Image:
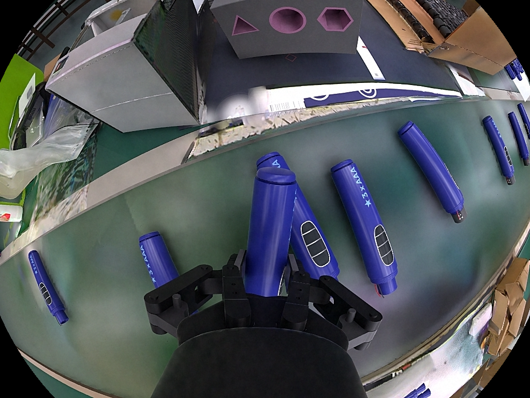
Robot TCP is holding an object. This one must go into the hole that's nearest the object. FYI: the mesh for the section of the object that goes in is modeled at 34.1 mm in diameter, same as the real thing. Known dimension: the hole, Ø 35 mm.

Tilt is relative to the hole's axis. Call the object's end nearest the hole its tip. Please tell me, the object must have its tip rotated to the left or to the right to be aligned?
To the left.
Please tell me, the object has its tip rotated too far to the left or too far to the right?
Too far to the right.
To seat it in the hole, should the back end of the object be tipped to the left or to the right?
right
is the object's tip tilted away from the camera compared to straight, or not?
no
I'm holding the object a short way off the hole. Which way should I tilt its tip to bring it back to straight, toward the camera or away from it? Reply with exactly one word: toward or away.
away
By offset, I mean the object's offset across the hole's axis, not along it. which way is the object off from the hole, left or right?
left
